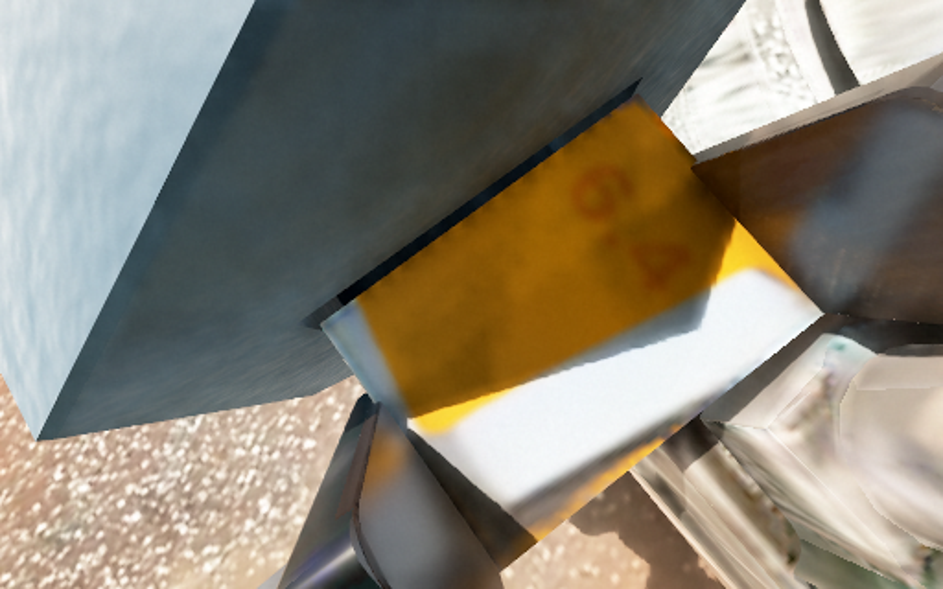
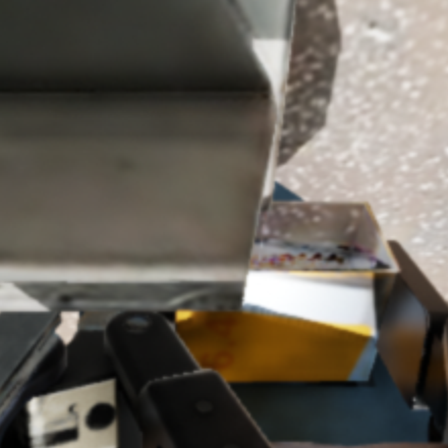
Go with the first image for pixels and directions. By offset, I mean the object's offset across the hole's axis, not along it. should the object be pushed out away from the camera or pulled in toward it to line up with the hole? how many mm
pushed out away from the camera, 2.6 mm
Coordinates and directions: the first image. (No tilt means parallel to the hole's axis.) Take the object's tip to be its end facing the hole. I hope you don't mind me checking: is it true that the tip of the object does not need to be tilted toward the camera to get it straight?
Yes
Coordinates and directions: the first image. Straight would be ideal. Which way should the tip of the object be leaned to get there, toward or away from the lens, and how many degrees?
Away from the lens, 2°
